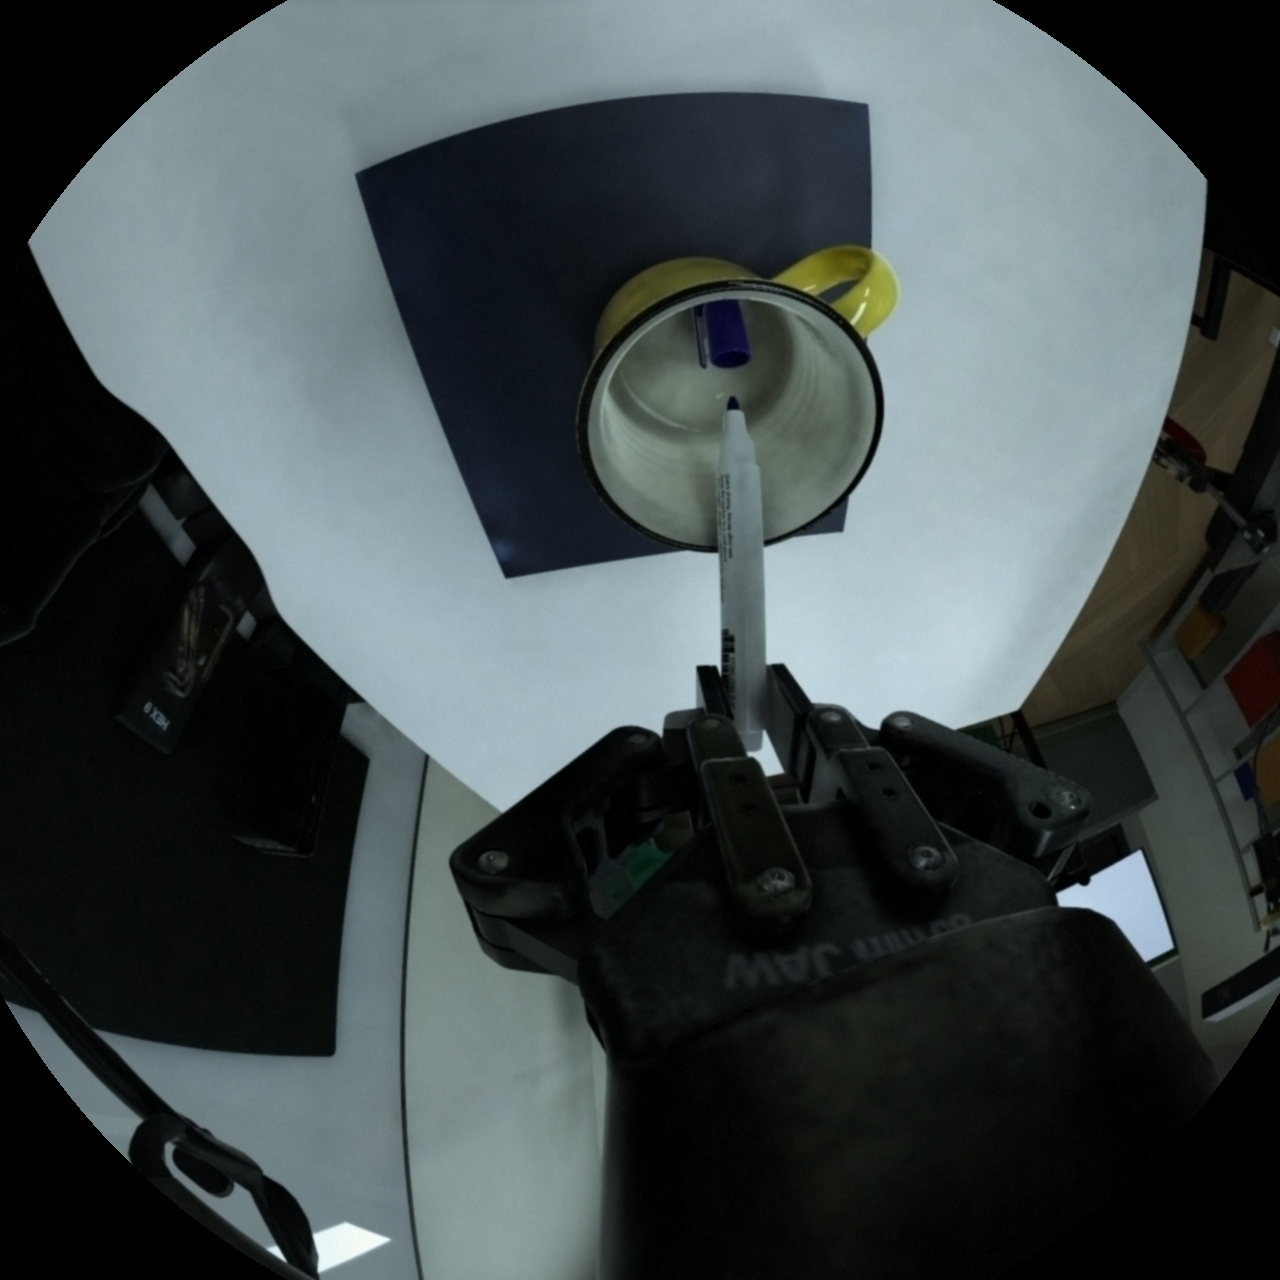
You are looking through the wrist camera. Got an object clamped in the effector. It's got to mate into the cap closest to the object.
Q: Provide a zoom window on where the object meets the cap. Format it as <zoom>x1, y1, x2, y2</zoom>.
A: <zoom>630, 320, 780, 470</zoom>
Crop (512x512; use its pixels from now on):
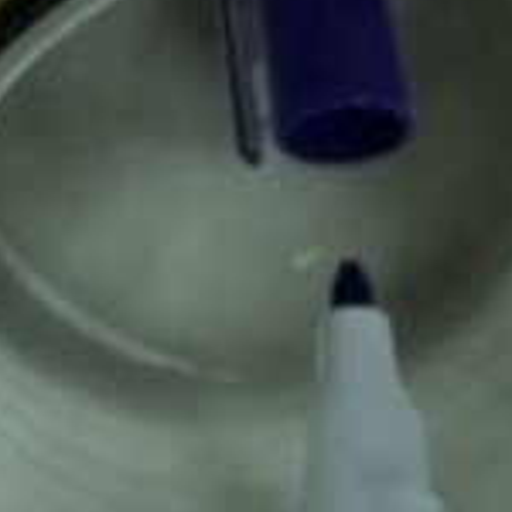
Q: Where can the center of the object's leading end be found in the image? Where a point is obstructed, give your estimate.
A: x=349, y=260
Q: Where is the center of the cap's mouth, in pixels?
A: x=346, y=135
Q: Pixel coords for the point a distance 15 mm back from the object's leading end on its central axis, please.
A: x=358, y=387
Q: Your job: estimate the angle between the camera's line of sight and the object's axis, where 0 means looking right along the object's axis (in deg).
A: 61.5
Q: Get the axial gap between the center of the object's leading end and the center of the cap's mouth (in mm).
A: 16.9
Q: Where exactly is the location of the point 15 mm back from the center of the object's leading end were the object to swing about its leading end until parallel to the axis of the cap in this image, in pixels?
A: x=368, y=390
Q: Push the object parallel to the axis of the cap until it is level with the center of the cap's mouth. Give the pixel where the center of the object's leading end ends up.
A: x=326, y=122
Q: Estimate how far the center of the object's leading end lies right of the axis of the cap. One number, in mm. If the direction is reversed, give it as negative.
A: -1.9
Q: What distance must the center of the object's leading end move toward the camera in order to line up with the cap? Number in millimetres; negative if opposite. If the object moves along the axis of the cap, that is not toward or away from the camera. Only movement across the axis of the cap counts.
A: -3.5
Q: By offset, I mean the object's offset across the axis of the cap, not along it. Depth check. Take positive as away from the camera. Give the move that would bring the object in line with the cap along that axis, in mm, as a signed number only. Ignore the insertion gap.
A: +3.5
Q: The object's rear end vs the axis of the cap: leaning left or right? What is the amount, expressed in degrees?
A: 3.8° left
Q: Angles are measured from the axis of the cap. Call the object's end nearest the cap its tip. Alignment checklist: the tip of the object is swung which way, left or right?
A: right
